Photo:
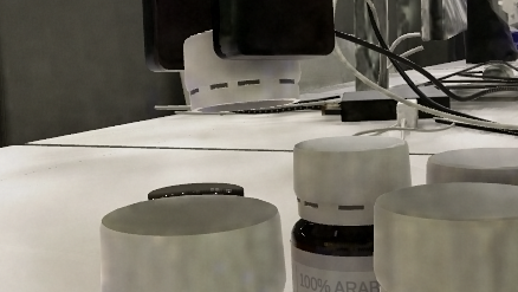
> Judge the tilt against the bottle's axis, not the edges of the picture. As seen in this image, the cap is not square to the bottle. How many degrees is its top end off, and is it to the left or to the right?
2.1 degrees, to the left
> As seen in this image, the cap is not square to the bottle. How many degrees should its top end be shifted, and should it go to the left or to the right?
2.1 degrees, to the right
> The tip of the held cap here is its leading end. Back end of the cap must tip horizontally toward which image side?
Right
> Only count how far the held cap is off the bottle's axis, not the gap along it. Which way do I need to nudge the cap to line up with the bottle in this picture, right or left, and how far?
Left, 10.3 mm
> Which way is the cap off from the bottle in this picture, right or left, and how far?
Right, 10.3 mm
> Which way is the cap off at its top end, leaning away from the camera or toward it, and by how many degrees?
Away from the camera, 9.3°
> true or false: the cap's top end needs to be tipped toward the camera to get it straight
true
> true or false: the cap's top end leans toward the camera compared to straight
false
